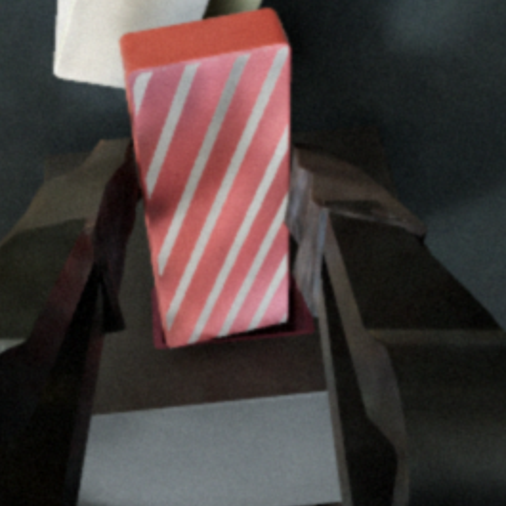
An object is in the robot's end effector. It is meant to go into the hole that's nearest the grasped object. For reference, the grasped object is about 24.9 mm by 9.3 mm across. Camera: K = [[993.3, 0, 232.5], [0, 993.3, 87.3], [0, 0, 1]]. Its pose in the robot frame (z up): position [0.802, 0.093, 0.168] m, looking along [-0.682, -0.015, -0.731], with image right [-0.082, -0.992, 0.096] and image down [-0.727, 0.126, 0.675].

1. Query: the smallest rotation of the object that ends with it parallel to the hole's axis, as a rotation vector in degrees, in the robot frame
[0, 1, 0]
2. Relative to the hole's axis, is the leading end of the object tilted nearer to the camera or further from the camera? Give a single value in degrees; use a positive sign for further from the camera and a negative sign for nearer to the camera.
1
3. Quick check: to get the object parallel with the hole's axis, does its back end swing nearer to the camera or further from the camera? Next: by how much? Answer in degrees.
Further, 1 degree
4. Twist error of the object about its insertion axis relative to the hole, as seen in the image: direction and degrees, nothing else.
counterclockwise 8°
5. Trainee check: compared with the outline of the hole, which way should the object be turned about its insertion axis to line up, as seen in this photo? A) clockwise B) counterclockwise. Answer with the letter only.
A
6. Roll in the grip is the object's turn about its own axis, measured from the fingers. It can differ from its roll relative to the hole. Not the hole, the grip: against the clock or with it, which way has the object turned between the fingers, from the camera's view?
against
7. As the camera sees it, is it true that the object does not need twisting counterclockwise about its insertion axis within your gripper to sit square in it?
Yes
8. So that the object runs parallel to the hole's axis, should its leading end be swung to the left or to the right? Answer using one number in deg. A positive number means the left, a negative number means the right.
0
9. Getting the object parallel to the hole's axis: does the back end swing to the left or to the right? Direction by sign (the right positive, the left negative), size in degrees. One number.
0
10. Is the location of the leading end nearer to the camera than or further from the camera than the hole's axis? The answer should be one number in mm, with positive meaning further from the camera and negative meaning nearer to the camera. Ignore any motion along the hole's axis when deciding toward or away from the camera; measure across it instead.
-3
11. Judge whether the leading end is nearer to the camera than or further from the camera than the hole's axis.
Nearer
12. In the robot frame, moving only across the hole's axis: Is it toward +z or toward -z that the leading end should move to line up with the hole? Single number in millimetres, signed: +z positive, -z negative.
-3
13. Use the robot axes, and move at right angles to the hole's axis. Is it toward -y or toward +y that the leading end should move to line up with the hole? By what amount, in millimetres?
-y, 2 mm
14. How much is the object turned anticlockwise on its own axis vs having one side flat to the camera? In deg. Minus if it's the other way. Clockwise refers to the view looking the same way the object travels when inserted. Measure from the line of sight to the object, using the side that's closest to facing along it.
9
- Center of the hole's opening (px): (231, 309)
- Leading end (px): (223, 316)
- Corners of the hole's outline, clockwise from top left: (159, 289), (296, 276), (306, 330), (162, 345)
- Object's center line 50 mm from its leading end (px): (211, 150)
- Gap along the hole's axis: 2 mm
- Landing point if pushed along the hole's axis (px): (224, 322)
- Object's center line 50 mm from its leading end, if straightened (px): (213, 146)
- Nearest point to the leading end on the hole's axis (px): (231, 303)
